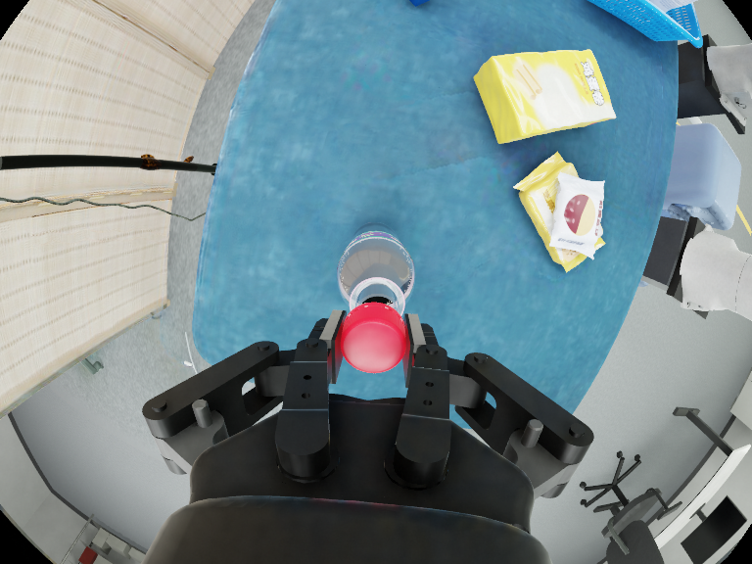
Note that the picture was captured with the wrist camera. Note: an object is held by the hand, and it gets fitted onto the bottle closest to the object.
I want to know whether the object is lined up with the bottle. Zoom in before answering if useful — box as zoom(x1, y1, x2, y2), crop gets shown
zoom(320, 260, 440, 380)
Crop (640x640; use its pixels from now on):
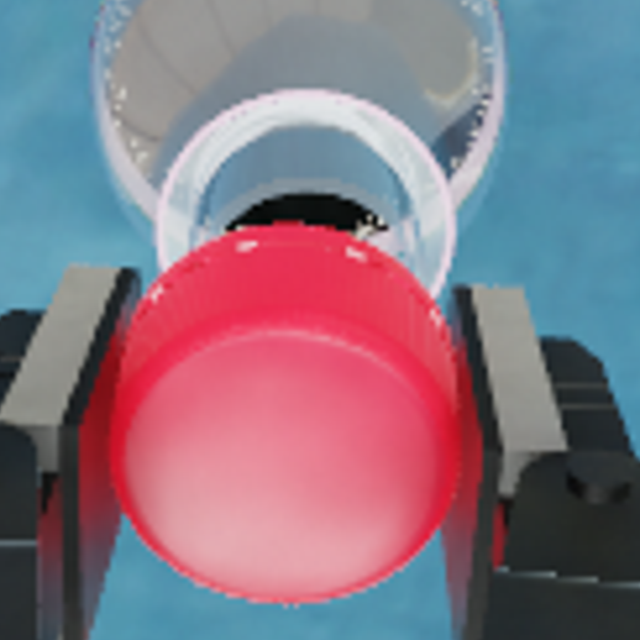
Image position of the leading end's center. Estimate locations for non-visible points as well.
[288, 374]
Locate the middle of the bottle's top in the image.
[307, 292]
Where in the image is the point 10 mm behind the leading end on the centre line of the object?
[286, 430]
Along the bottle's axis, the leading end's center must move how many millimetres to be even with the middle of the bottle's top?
16 mm
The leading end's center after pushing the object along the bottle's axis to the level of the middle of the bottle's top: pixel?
[288, 305]
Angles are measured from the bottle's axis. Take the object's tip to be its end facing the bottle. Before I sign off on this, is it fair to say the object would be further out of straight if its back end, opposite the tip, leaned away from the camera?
Yes
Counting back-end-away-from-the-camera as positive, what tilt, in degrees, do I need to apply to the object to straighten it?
-4 degrees
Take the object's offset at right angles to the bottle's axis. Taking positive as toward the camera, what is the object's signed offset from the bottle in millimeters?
-1 mm
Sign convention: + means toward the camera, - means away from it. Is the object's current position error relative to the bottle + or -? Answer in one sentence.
The error is -.
